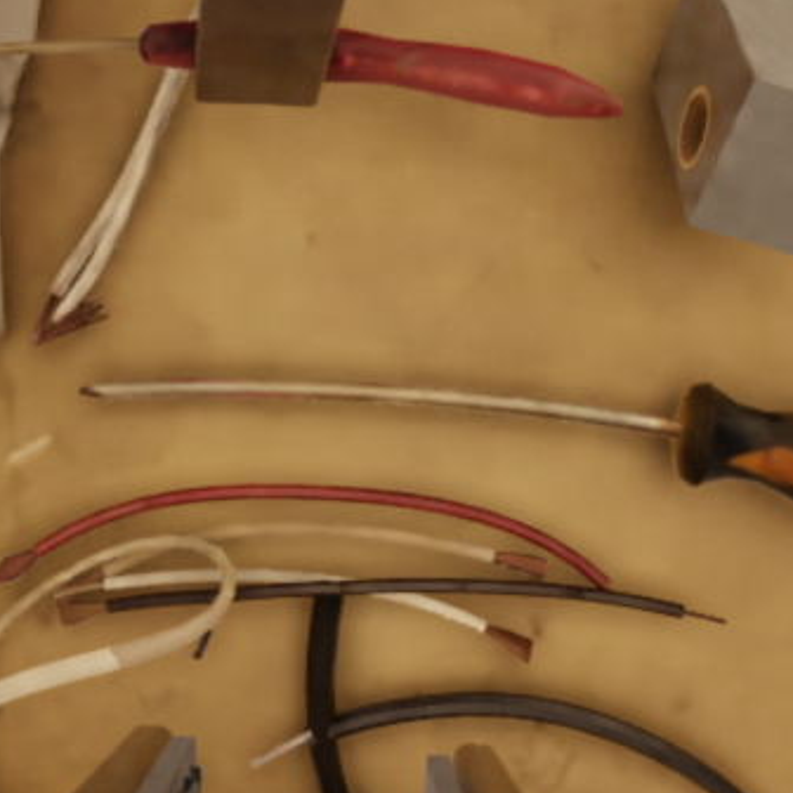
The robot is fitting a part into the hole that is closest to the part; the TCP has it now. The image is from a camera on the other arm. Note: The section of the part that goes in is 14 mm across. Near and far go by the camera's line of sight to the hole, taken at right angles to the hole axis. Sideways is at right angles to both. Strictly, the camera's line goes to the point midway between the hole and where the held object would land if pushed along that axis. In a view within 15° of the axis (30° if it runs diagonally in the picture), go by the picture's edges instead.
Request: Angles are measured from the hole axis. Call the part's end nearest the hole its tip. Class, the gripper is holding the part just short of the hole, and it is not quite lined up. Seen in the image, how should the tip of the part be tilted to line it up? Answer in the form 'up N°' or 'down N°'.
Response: up 3°

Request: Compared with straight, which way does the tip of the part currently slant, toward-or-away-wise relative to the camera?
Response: Away from the camera

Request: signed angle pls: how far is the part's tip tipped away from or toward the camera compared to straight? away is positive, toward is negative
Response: +10°
